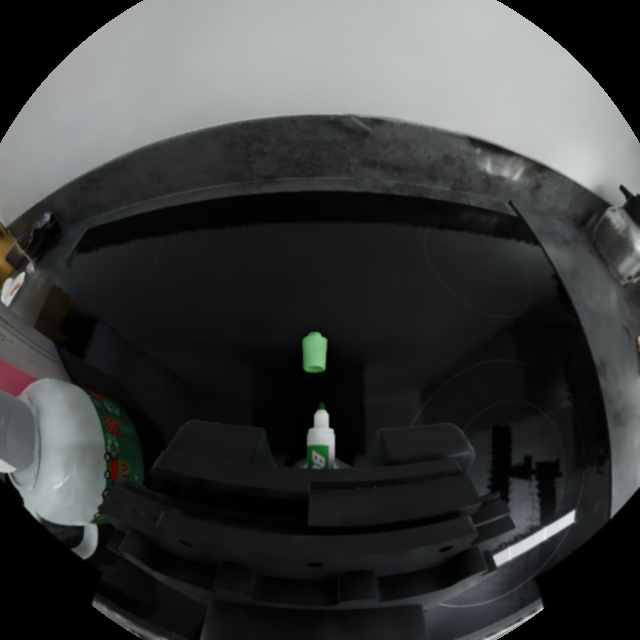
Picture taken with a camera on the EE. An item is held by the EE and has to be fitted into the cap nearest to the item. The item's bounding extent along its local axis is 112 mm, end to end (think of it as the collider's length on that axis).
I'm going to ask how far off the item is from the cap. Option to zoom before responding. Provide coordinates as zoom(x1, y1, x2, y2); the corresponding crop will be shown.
zoom(260, 340, 370, 450)
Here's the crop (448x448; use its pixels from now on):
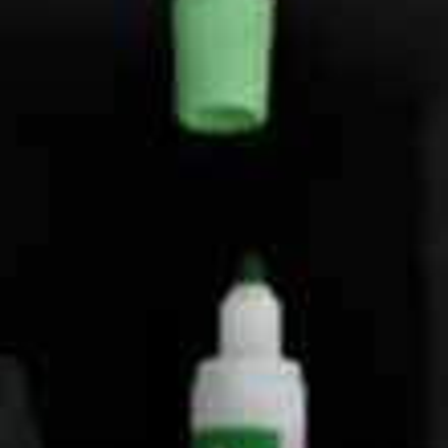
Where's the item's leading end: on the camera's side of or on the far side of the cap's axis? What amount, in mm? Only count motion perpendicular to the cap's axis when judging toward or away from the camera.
Unclear from this view: probably between 9 mm to the camera's side and 1 mm to the far side. A closer look or another angle would help.
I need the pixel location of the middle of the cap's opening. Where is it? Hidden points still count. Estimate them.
(221,119)
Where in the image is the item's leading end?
(250,252)
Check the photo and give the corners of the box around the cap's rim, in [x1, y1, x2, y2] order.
[181, 106, 260, 131]
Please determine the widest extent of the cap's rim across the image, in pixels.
79 px
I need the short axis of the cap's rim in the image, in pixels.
25 px
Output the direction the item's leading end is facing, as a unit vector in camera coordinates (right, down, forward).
[0.02, -0.82, 0.57]
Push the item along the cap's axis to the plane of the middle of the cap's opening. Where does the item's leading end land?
(251,107)
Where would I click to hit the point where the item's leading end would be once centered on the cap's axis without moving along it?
(219,259)
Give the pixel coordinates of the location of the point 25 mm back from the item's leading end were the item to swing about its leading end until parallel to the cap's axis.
(250,402)
